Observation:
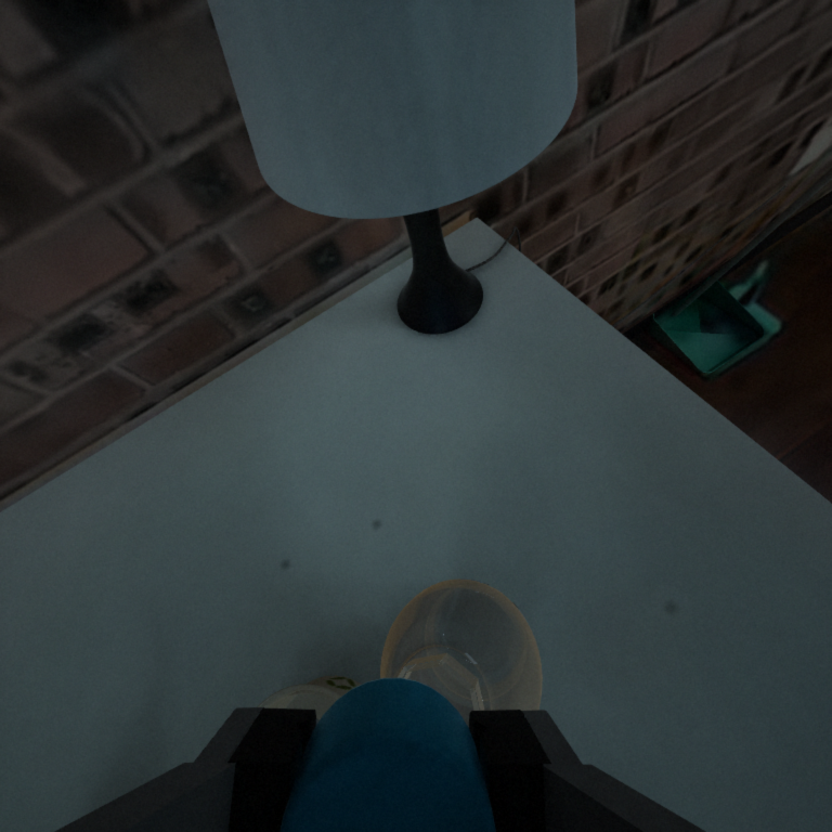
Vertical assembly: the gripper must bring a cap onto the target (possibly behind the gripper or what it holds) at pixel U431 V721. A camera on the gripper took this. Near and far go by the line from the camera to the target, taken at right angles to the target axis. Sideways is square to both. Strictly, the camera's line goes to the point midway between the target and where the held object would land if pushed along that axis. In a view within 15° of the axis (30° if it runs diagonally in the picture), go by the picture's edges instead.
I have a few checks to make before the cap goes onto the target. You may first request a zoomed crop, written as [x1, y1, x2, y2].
[230, 492, 570, 832]
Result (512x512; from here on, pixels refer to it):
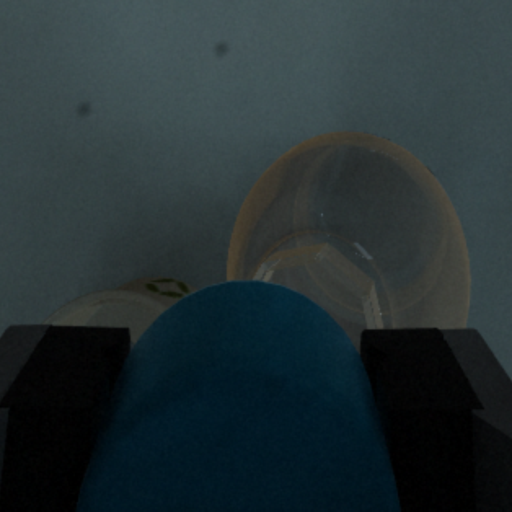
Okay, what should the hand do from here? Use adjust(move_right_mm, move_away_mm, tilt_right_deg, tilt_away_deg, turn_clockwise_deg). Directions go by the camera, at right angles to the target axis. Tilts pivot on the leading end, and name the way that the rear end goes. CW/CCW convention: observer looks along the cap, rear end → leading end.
adjust(2.3, -1.8, -22, -8, 0)
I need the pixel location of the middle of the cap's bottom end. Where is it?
[242, 415]
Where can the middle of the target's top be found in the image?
[303, 345]
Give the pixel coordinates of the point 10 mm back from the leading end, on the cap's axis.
[239, 498]
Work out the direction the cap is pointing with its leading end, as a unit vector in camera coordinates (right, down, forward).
[-0.04, 0.12, 0.99]
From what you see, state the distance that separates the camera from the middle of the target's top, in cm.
11.5 cm
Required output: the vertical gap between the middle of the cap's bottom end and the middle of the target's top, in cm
2.6 cm
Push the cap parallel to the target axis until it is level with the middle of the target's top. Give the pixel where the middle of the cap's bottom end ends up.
[285, 345]
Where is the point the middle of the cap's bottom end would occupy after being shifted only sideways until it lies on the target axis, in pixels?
[266, 416]
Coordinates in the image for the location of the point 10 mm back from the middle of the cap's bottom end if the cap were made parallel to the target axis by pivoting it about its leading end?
[217, 457]
